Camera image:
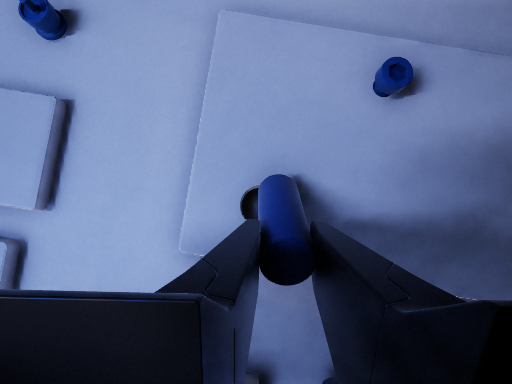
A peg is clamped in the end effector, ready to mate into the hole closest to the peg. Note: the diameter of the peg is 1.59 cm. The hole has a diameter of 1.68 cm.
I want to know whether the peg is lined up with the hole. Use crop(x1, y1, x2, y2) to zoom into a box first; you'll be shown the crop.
crop(110, 60, 370, 320)
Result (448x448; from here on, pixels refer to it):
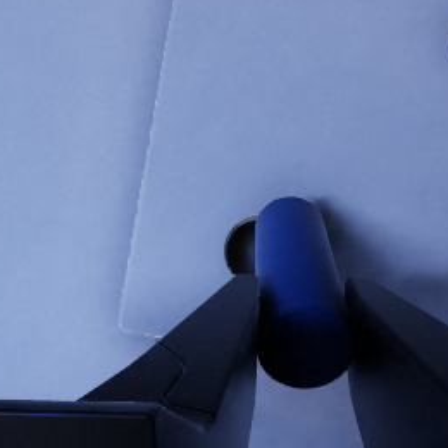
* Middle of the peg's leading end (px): x=289, y=228
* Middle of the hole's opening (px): x=259, y=250
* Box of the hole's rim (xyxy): [224, 216, 294, 285]
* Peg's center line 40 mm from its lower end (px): x=302, y=320
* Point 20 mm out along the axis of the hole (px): x=261, y=248
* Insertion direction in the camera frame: [-0.01, 0.06, 1.00]
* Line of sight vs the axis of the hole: 2°
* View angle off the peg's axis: 24°
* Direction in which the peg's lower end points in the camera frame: [0.00, -0.40, 0.92]
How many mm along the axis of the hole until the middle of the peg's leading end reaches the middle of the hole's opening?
Unclear from nearly end-on: roughly 1 to 17 mm. A look from the side would help.
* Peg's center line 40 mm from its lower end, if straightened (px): x=307, y=213
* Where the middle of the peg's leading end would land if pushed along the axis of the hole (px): x=287, y=229
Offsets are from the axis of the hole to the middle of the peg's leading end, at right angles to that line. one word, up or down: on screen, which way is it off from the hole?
up
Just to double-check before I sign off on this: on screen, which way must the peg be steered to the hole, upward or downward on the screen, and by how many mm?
Downward, 5.1 mm
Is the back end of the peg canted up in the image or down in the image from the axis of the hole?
Down
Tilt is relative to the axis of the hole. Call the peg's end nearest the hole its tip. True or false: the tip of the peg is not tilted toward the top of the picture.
False
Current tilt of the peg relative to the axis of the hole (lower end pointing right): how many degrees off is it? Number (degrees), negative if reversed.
+1
